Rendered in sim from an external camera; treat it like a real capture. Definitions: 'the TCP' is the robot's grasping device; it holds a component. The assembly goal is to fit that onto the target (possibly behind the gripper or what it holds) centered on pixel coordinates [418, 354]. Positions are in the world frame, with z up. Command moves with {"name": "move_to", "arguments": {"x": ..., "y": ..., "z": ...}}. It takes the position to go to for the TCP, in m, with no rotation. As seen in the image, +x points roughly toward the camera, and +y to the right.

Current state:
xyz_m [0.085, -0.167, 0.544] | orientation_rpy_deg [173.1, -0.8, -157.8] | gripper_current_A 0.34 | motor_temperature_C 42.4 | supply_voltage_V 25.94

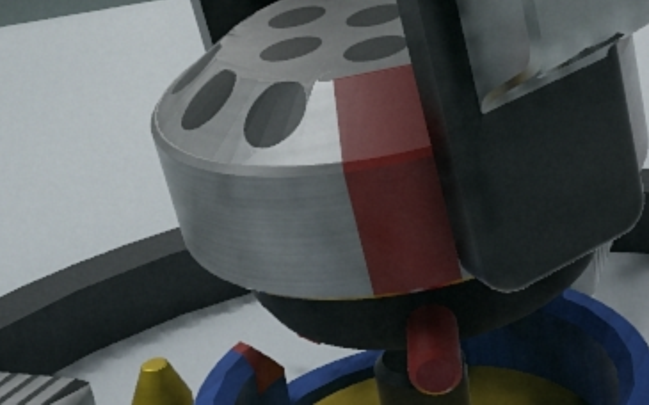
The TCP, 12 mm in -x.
{"name": "move_to", "arguments": {"x": 0.073, "y": -0.167, "z": 0.544}}
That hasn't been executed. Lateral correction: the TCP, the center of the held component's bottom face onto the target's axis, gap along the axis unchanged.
{"name": "move_to", "arguments": {"x": 0.097, "y": -0.172, "z": 0.544}}
